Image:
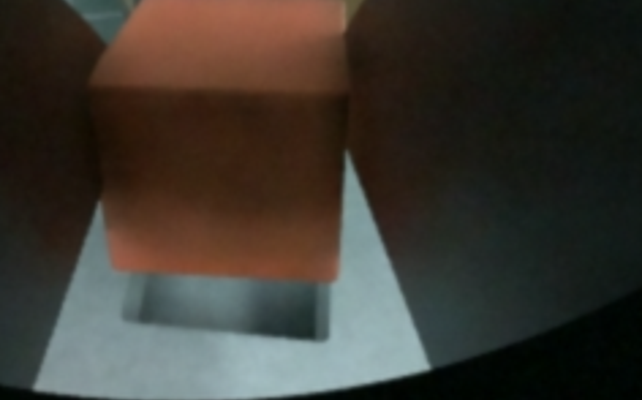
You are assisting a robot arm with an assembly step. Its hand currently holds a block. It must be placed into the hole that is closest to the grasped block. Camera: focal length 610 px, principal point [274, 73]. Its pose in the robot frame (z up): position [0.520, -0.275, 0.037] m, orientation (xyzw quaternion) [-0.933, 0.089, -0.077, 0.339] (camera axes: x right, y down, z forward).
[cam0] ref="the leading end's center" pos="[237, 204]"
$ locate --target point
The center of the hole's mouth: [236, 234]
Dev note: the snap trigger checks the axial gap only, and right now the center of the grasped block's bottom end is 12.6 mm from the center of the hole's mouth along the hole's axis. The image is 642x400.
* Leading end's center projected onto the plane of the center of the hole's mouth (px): [235, 235]

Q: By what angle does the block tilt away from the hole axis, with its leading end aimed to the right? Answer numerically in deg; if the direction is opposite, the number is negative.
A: +5
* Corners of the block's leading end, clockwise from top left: [162, 143], [336, 151], [338, 286], [109, 273]

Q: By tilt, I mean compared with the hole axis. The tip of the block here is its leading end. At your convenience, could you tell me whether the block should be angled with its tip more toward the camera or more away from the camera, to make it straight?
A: Away

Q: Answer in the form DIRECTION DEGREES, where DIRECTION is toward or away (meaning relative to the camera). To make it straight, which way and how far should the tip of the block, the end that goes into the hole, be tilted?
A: away 21
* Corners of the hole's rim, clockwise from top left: [160, 145], [332, 164], [329, 343], [118, 321]

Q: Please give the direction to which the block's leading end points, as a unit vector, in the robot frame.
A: [0.00, -0.37, -0.93]

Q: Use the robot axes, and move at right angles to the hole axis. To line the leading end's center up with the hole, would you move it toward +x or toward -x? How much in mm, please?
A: 0.4 mm +x

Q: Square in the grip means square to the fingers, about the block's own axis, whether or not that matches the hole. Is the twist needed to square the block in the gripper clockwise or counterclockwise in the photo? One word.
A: counterclockwise

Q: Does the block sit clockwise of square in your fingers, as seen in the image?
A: Yes
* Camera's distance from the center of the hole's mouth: 12.4 cm
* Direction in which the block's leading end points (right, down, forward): [0.00, 0.88, 0.48]
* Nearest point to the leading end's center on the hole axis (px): [239, 203]

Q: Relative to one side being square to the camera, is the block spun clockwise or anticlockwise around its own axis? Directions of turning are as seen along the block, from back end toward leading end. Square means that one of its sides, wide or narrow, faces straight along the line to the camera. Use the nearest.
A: Clockwise

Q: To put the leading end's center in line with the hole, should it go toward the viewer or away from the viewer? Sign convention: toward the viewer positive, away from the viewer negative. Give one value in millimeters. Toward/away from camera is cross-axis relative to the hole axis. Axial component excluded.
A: -0.2
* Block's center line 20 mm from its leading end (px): [233, 110]
